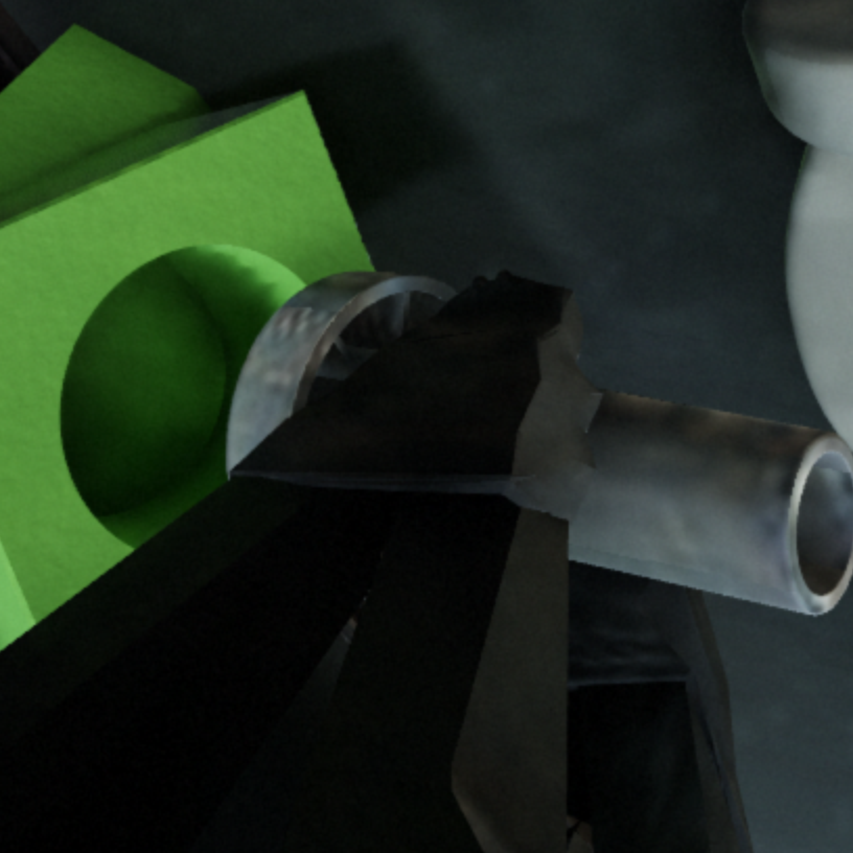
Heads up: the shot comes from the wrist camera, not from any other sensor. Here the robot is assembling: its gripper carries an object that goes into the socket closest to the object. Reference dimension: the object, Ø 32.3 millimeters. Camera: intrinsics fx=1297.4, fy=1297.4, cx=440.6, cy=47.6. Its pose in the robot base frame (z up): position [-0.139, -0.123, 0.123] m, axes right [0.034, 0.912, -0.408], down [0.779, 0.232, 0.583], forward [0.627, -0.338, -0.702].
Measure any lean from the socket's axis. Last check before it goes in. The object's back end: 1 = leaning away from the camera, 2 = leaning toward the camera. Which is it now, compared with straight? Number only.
1
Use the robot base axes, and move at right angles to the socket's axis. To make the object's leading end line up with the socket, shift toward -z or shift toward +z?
+z
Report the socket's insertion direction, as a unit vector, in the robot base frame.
[0.60, -0.75, -0.25]
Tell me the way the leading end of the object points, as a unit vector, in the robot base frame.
[0.42, -0.90, -0.13]
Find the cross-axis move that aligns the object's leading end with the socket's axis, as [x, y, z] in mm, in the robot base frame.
[-4.6, -5.1, 4.2]
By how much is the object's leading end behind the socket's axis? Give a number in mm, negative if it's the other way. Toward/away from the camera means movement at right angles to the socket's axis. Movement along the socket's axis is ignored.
8
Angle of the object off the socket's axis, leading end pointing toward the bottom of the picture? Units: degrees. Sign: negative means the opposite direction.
-1
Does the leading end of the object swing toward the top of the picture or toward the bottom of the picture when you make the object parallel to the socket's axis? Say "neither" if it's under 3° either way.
neither
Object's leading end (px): (335, 420)
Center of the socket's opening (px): (211, 399)
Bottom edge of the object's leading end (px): (304, 577)
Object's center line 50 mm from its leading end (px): (761, 509)
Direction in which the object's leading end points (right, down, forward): [-0.75, 0.04, 0.66]
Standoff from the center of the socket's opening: 14 mm
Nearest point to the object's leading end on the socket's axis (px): (269, 409)
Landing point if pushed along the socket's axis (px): (274, 409)
